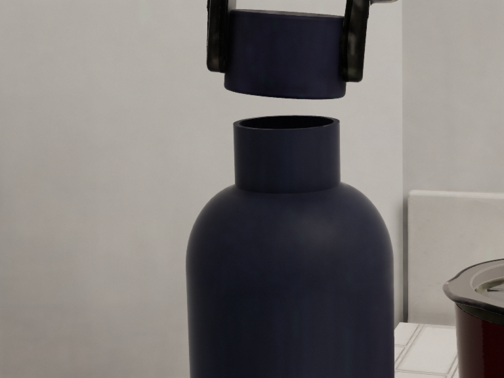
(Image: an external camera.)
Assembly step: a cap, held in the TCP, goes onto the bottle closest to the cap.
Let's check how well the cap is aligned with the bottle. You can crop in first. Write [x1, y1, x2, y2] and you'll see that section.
[160, 0, 380, 220]
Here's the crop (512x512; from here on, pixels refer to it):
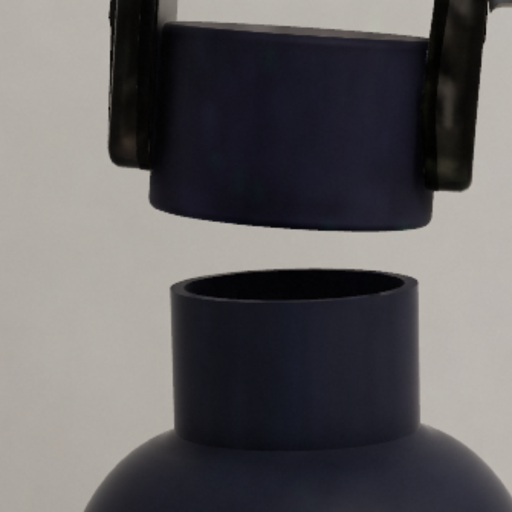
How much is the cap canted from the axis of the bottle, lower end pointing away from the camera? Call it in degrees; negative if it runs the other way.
-1
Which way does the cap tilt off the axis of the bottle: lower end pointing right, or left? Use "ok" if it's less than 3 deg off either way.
left
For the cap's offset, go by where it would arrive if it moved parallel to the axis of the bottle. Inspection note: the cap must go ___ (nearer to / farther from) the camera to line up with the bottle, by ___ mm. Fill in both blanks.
Nearer to, 10.3 mm
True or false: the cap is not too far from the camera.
False
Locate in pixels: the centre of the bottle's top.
(293, 284)
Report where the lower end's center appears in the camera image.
(289, 215)
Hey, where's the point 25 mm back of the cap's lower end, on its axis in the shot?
(301, 47)
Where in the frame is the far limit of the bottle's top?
(293, 268)
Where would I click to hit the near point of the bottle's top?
(294, 302)
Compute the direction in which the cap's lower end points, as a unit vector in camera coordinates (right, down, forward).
[-0.06, 0.98, 0.17]
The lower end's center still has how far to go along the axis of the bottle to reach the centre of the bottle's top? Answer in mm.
9.0 mm
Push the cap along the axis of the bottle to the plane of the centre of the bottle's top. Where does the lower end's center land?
(290, 275)
